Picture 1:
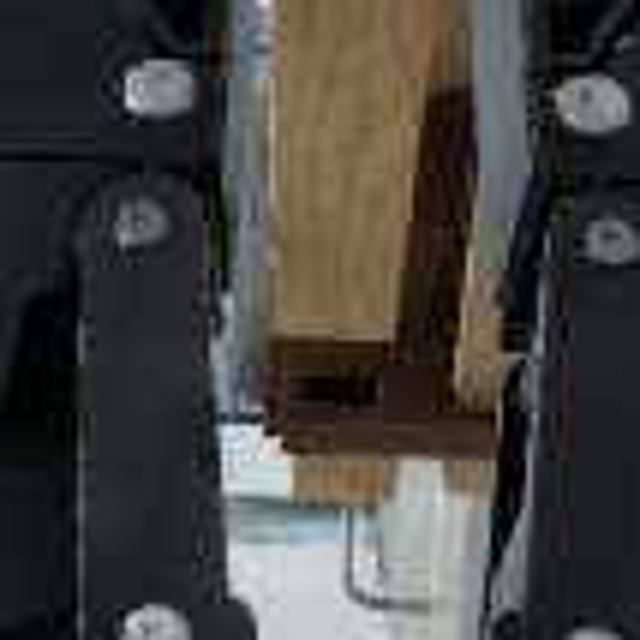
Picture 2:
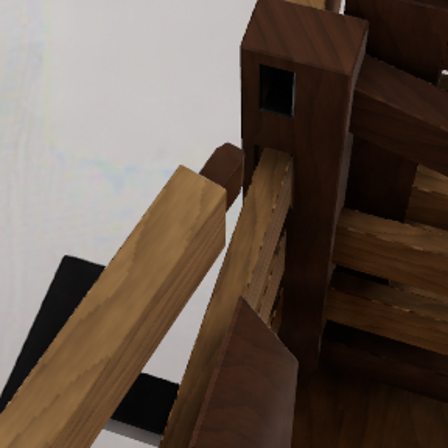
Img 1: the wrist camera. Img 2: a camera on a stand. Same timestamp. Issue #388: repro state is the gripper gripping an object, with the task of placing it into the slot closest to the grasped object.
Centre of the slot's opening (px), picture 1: [341, 390]
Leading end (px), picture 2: [235, 159]
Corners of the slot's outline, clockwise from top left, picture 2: [262, 66], [293, 74], [291, 117], [261, 109]
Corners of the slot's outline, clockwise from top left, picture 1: [305, 377], [377, 379], [378, 402], [304, 400]
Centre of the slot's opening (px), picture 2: [276, 92]
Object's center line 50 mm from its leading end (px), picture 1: [341, 197]
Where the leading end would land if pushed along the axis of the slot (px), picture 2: [263, 82]
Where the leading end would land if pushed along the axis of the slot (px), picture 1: [330, 399]
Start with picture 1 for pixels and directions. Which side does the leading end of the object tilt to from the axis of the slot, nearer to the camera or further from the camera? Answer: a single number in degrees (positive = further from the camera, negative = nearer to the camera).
+14
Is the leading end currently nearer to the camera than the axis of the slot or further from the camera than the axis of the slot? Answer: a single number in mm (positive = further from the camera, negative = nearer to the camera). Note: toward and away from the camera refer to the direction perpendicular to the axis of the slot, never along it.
-2.6
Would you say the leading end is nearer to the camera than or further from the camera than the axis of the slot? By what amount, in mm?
Nearer, 2.6 mm
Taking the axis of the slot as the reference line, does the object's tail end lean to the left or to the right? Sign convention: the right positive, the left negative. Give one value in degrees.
+1
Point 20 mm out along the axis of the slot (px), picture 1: [344, 321]
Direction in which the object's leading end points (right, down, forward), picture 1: [0.00, 0.66, 0.76]
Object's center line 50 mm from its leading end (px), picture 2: [67, 402]
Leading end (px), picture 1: [332, 343]
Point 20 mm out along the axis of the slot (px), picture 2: [243, 187]
